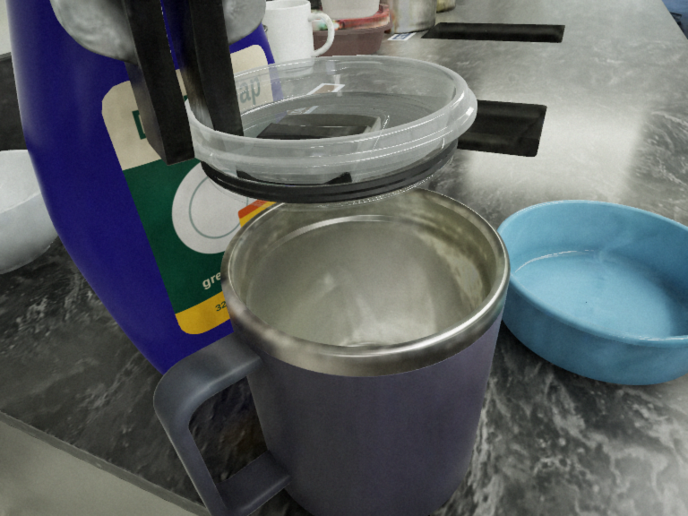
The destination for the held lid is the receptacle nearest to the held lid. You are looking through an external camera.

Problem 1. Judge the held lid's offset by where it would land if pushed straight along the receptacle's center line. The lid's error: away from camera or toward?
Away from the camera.
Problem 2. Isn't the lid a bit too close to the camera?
No
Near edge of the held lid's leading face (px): (329, 211)
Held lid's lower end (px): (329, 150)
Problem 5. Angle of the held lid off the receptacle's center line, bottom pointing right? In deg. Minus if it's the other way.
1
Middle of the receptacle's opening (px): (362, 246)
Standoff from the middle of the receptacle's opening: 24.6 mm
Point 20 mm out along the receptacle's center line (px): (360, 191)
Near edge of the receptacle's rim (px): (372, 345)
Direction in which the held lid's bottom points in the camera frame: [0.07, 0.81, 0.59]
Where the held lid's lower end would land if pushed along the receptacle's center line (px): (334, 215)
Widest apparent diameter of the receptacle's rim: 268 px
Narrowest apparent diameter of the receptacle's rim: 159 px
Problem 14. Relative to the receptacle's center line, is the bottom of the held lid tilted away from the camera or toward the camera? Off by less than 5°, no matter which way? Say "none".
none
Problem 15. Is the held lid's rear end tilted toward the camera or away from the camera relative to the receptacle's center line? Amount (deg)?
1° away
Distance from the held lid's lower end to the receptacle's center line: 21.8 mm
